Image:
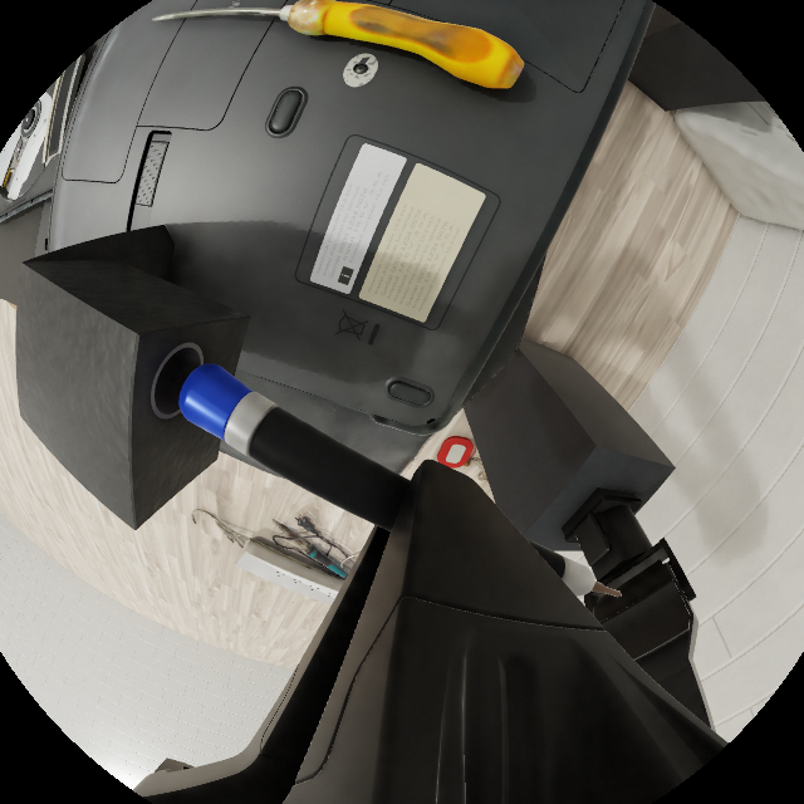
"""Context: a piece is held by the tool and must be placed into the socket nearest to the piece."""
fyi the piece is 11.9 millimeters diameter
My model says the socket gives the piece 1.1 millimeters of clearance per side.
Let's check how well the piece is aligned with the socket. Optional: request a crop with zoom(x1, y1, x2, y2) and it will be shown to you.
zoom(130, 260, 460, 590)
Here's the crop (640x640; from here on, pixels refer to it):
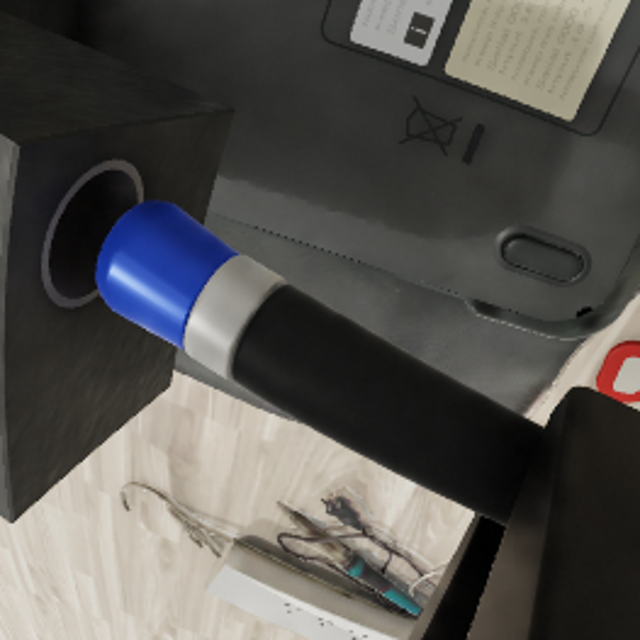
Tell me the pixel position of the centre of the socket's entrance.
[95, 235]
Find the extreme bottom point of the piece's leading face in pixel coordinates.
[98, 295]
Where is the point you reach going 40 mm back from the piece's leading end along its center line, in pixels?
[483, 456]
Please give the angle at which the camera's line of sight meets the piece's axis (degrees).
62 degrees
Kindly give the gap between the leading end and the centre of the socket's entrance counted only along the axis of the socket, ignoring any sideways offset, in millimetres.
4.4 mm
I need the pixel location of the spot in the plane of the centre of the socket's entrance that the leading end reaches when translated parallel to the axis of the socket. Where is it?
[95, 228]
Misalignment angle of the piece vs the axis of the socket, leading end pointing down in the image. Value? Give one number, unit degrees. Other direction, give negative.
-4
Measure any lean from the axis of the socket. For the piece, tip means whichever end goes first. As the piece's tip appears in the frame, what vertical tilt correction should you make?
Tip tilted down
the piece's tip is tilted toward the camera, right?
yes
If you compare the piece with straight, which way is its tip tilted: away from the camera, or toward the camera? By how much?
Toward the camera, 3 degrees
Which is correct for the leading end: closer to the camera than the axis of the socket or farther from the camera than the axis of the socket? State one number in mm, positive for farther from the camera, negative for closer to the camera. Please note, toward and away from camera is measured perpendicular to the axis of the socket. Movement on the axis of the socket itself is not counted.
-0.6
